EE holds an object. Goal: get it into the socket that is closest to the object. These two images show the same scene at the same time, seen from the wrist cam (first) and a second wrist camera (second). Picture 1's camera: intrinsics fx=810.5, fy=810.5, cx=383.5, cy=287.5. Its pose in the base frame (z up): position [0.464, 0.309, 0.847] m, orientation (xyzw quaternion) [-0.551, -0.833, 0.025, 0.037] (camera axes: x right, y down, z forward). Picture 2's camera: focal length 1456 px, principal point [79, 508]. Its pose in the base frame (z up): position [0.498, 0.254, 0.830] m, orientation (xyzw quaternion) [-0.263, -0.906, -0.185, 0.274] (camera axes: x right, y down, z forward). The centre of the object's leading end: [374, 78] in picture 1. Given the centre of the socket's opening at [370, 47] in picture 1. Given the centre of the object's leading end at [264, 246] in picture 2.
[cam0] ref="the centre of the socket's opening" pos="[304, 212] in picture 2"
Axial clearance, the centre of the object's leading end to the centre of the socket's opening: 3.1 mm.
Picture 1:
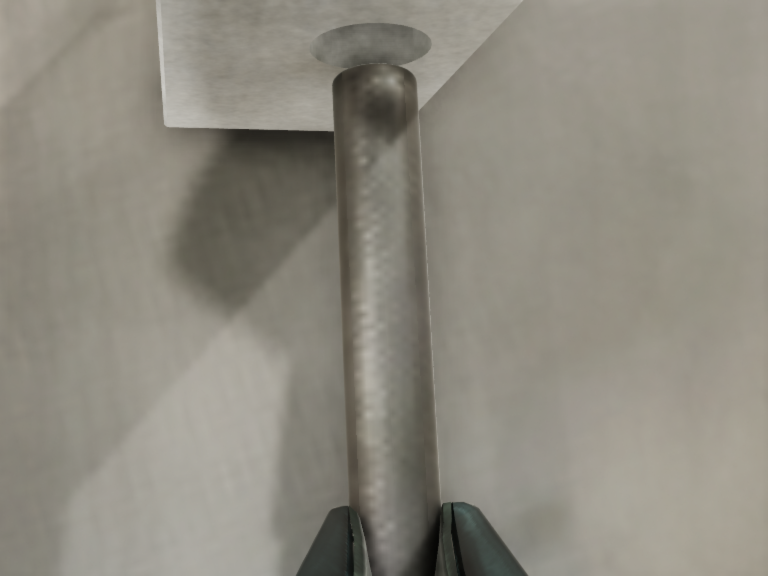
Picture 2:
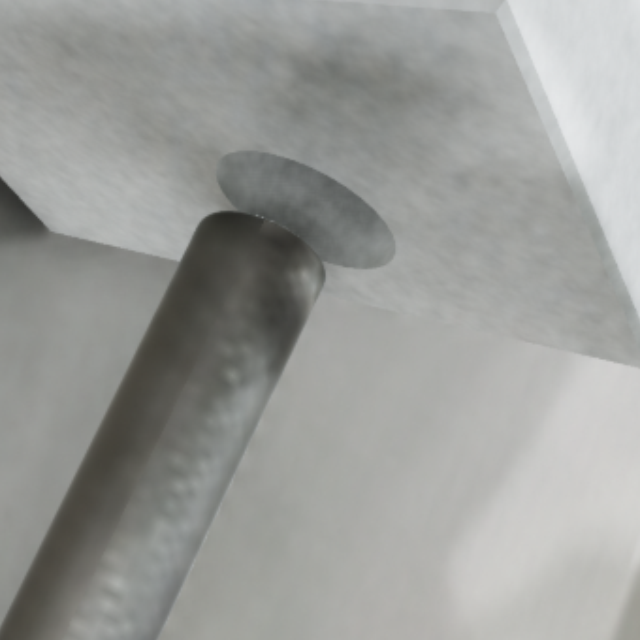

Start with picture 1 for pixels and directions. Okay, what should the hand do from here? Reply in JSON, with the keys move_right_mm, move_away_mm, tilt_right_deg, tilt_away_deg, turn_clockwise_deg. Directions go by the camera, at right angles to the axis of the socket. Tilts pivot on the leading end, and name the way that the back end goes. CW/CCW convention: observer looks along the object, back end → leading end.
{"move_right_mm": -0.3, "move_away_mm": -2.6, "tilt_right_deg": 0, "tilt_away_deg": 5, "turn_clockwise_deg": 0}
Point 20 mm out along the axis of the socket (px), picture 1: [377, 205]
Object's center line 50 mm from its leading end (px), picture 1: [393, 477]
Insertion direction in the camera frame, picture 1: [-0.04, -1.00, 0.08]
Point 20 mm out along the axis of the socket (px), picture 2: [182, 434]
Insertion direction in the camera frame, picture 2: [0.48, -0.86, 0.16]
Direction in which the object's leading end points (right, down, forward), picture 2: [0.43, -0.88, 0.22]
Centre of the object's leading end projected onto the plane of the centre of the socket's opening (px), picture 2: [282, 213]
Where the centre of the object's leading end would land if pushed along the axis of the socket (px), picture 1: [373, 55]
